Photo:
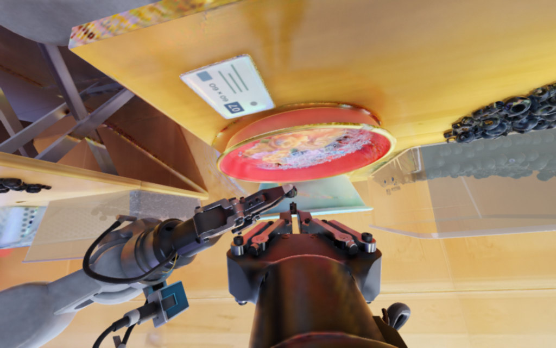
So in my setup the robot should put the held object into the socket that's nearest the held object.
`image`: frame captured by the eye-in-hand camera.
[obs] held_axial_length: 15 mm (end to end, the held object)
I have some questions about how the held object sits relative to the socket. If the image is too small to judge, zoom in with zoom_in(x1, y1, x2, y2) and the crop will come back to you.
zoom_in(250, 150, 350, 250)
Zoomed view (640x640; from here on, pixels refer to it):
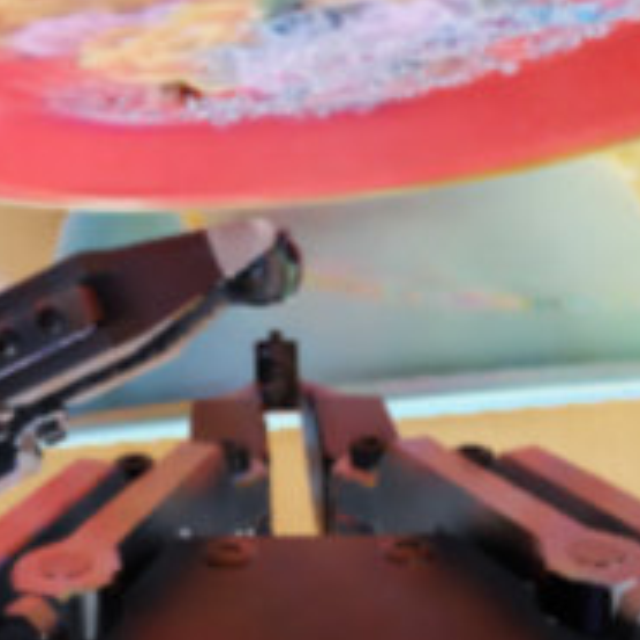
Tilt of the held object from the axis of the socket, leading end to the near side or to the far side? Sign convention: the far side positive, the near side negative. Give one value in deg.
2.9
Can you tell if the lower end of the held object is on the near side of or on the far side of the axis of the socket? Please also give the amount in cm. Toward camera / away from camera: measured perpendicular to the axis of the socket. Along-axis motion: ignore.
Can't tell exactly from this view: probably between 1.90 cm to the near side and 0.70 cm to the far side. A closer look or another angle would help.
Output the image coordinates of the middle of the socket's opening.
x=261, y=303
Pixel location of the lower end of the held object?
x=275, y=331
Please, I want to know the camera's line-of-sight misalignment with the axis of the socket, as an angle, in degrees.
84.0°
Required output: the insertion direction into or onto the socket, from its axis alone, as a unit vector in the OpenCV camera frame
[-0.09, -0.97, 0.23]
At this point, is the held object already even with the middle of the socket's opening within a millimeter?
No
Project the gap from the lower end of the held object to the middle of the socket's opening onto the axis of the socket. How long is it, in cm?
0.62 cm
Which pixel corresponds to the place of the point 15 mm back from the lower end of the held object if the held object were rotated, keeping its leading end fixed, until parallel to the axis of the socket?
x=283, y=411
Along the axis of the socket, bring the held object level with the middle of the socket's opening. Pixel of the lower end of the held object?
x=271, y=298
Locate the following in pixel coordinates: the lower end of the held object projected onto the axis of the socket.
x=264, y=335
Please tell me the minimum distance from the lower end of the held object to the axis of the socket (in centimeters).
0.71 cm
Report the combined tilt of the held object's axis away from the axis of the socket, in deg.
4.5°
